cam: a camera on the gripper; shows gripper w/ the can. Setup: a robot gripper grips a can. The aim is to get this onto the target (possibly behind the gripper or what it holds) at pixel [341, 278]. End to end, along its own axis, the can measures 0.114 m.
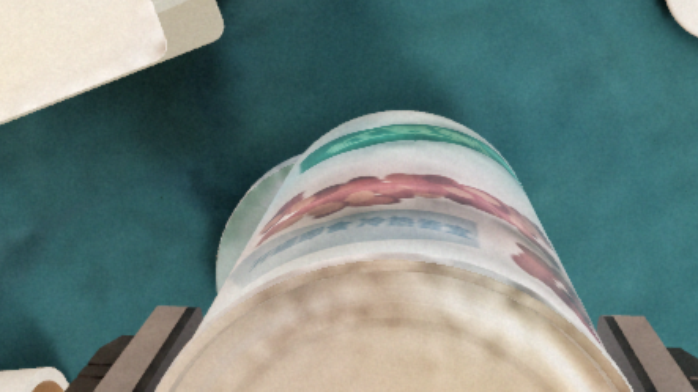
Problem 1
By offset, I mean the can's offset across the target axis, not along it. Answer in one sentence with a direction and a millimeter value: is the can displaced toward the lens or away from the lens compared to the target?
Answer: It is displaced 16 mm toward the lens.

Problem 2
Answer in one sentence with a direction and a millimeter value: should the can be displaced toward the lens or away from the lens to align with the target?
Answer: It should be displaced 16 mm away from the lens.

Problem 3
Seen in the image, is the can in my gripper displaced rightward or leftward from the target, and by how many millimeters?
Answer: Rightward, 14 mm

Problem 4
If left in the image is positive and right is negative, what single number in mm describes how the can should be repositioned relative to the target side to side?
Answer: +14 mm
